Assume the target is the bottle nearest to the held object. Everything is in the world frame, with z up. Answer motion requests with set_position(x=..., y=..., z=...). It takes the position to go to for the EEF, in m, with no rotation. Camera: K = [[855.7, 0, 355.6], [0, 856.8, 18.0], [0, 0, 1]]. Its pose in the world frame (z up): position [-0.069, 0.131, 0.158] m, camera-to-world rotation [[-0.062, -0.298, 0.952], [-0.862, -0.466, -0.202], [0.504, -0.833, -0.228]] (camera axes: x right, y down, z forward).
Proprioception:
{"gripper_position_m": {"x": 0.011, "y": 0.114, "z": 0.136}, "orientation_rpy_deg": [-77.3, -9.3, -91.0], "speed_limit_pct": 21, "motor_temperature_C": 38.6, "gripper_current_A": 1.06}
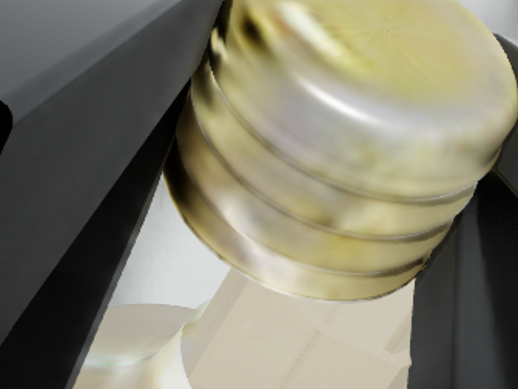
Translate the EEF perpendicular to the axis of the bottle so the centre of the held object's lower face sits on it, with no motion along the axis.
set_position(x=0.011, y=0.105, z=0.136)
